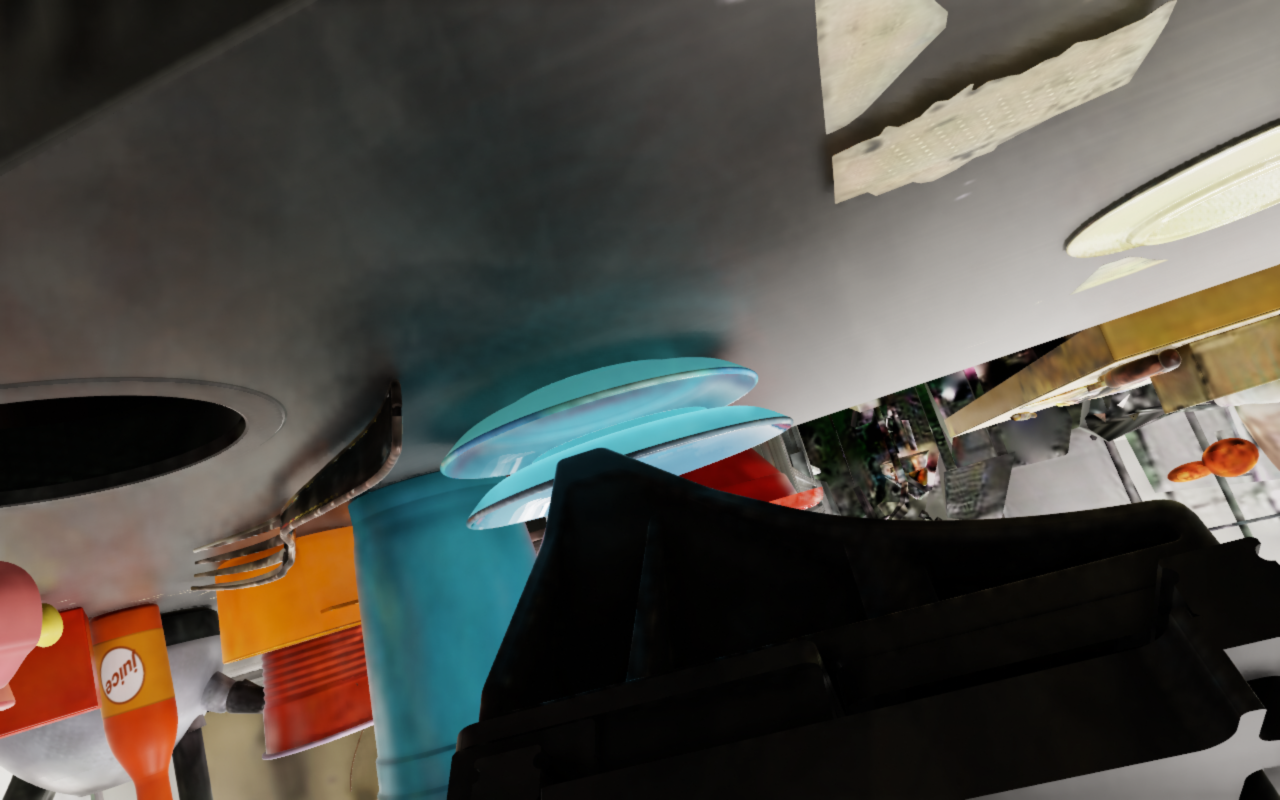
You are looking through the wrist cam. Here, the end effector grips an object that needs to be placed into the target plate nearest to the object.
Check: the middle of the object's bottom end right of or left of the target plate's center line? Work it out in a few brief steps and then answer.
Leading end at (620, 437), target plate at (603, 429)
Gap along the axis ≈ 4.5 mm
Pushed straight in, it lands at (616, 423)
Its miss has a component of 14.2 px right
Scale that way ≈ 3.32 px/mm
Offset = 14.2 / 3.32 = 4.3 mm
Final answer: right
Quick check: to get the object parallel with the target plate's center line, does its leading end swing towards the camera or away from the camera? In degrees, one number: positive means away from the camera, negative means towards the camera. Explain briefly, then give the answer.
If it were straight, the object would be seen about 82° from end-on
It's seen about 82° from end-on
Its rear end leans 82 - 82 = 0°
Final answer: 0
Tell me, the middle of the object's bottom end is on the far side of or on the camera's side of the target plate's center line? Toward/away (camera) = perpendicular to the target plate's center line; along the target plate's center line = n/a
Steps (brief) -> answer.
Leading end at (620, 437), target plate at (603, 429)
Gap along the axis ≈ 4.5 mm
Pushed straight in, it lands at (616, 423)
Its miss has a component of 2.6 px towards the camera
Scale that way ≈ 0.54 px/mm
Offset = 2.6 / 0.54 = 4.8 mm
Final answer: camera's side
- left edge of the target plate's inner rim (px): (453, 474)
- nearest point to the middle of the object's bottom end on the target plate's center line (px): (607, 443)
